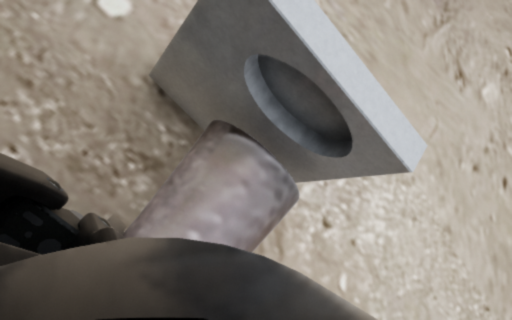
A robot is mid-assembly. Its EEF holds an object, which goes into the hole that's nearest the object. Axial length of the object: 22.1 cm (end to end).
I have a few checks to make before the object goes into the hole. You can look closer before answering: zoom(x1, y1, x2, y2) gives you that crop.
zoom(90, 10, 400, 320)
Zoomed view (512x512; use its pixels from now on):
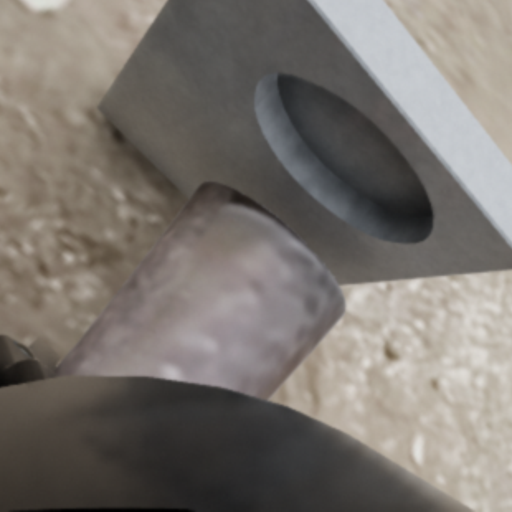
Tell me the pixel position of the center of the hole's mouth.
(340, 165)
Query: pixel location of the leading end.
(272, 250)
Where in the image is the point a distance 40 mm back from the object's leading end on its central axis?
(185, 357)
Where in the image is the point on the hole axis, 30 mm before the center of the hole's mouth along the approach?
(271, 251)
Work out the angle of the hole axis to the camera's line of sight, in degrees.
57°
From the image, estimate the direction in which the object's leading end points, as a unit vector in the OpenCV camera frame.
[0.58, -0.72, 0.38]
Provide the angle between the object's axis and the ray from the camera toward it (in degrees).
68°
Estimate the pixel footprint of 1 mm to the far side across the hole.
2.2
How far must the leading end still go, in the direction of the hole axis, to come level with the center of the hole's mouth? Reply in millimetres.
15 mm
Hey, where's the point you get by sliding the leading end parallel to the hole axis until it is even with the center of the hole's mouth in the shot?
(301, 213)
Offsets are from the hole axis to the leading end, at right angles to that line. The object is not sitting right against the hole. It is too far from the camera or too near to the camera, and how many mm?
Too far from the camera, by 34 mm.
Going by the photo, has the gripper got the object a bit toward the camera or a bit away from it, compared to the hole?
A bit away from the camera, 34 mm.
